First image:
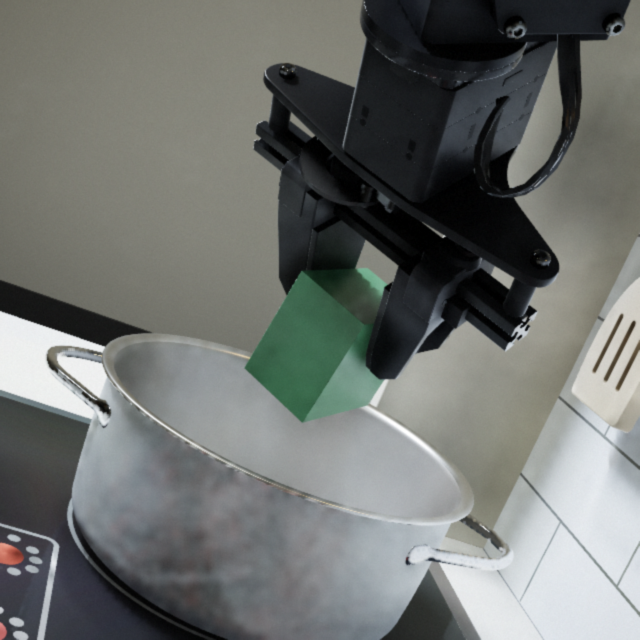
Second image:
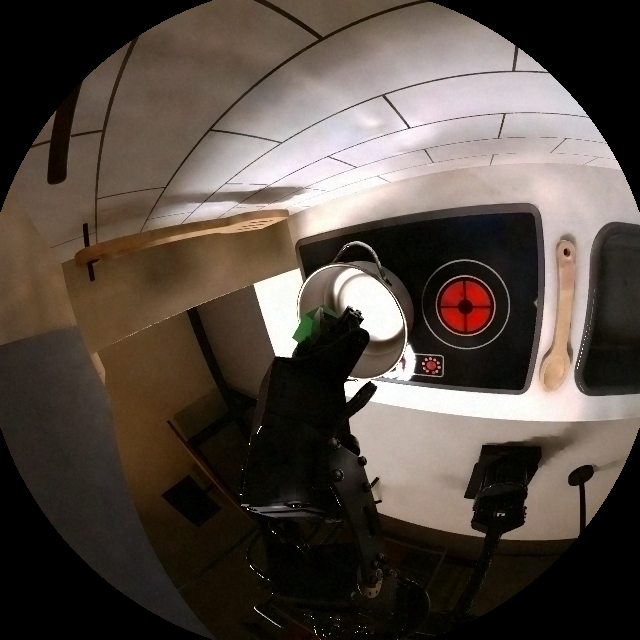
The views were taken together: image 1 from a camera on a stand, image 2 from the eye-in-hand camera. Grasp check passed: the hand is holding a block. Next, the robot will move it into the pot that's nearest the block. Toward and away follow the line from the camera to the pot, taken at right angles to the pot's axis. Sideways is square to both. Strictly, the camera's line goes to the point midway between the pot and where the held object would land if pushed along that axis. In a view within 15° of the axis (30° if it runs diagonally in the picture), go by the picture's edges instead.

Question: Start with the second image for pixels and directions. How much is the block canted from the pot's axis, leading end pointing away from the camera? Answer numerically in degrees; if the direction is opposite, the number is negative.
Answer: 13.5
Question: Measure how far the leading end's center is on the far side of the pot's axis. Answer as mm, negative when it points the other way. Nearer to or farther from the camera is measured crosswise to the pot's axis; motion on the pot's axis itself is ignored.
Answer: 5
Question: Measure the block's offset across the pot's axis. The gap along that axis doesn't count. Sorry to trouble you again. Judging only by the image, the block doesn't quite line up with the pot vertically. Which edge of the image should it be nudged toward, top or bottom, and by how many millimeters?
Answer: Bottom, 7 mm
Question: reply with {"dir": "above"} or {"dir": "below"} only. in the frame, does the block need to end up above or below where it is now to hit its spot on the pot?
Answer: {"dir": "below"}
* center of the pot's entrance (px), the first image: (292, 417)
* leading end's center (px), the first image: (307, 387)
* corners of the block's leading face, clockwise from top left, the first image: (243, 368), (312, 356), (367, 405), (302, 423)
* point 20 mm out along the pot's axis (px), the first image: (317, 359)
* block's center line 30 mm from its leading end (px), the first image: (355, 311)
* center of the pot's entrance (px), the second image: (345, 326)
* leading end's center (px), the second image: (333, 326)
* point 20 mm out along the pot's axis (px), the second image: (334, 335)
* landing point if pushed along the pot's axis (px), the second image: (337, 323)
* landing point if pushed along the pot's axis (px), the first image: (297, 411)
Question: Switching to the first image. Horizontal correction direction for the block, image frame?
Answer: left
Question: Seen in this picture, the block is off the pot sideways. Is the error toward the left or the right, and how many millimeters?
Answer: Toward the right, 1 mm
